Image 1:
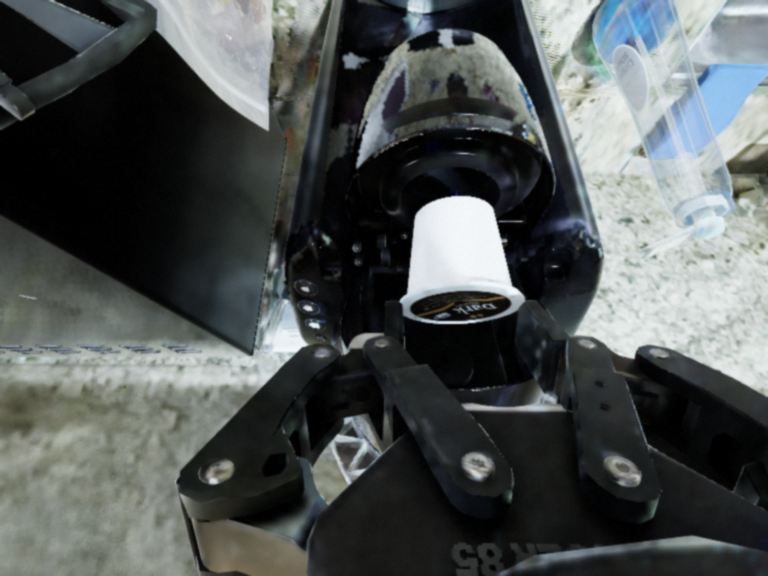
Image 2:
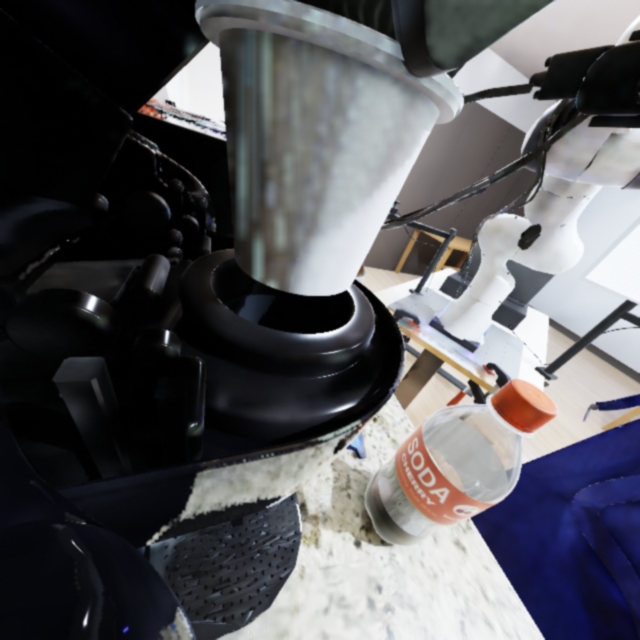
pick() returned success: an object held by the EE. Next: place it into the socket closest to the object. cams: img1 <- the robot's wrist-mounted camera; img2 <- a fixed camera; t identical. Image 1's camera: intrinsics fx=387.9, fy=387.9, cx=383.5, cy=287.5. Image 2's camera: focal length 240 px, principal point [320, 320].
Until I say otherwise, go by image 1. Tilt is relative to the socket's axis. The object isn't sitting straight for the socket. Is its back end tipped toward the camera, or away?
Away
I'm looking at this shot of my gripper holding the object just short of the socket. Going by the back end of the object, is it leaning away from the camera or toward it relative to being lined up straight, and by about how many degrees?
Away from the camera, 2.6°
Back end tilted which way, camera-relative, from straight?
Away from the camera.
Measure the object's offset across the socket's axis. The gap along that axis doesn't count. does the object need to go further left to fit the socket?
yes
